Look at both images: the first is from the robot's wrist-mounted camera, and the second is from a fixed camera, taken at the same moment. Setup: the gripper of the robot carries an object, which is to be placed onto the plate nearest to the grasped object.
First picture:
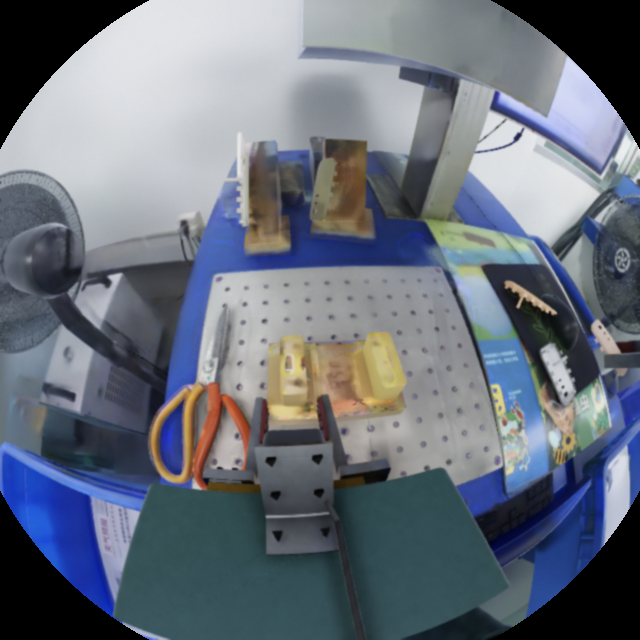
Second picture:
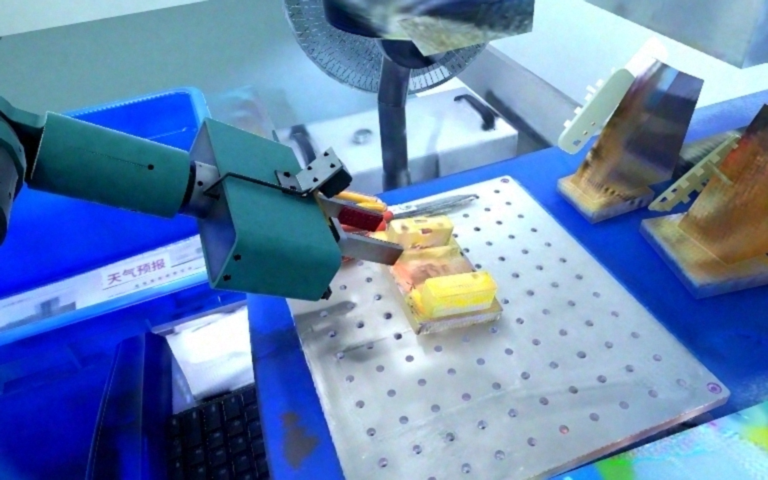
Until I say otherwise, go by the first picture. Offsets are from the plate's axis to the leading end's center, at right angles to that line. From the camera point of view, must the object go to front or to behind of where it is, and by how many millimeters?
To behind, 23.9 mm
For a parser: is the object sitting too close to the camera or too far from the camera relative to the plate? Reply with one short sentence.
It is too close to the camera.
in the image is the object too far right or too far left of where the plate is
too far left
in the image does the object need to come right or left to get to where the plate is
right
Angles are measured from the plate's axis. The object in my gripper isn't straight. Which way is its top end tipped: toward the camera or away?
Away from the camera.
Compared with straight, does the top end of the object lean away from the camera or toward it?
away
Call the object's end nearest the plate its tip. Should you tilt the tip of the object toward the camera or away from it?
away
